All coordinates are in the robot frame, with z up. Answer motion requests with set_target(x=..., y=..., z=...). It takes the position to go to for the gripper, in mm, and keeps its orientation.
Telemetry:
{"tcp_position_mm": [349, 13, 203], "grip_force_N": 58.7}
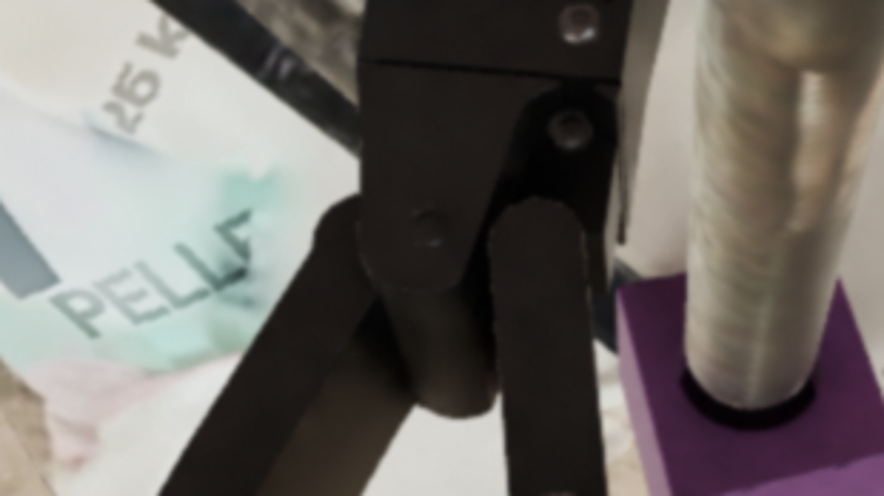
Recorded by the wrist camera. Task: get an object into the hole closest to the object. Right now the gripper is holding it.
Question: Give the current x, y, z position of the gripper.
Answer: [349, 13, 203]
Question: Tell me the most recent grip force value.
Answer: 58.7 N
